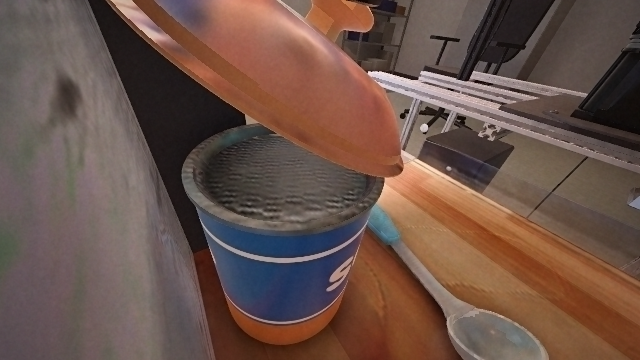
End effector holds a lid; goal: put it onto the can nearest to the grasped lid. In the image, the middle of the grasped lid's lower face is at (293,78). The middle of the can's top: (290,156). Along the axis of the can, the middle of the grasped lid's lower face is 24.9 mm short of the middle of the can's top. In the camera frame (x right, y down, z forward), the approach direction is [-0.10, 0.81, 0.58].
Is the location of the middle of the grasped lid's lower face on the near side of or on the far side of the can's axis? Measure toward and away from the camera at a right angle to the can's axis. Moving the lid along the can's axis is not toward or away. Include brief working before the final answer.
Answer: Lower end at (293,78), can at (290,156)
Gap along the axis ≈ 24.9 mm
Pushed straight on, it lands at (291,151)
Its miss has a component of 5.6 px to the far side
Scale that way ≈ 1.36 px/mm
Offset = 5.6 / 1.36 = 4.1 mm
Answer: Far side
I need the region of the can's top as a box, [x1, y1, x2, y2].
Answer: [181, 121, 385, 229]
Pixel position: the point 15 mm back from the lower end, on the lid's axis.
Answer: (321,28)
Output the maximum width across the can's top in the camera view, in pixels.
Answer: 204
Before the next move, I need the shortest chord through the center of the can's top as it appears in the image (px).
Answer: 108
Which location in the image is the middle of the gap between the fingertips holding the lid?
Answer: (316,1)
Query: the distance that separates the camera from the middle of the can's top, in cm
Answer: 7.7 cm
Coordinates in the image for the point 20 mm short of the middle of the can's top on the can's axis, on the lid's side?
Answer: (291,98)
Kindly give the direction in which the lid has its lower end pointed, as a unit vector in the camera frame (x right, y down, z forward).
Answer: [-0.56, 0.69, 0.46]
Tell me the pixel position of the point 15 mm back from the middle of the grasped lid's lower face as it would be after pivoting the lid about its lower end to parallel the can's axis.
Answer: (295,16)
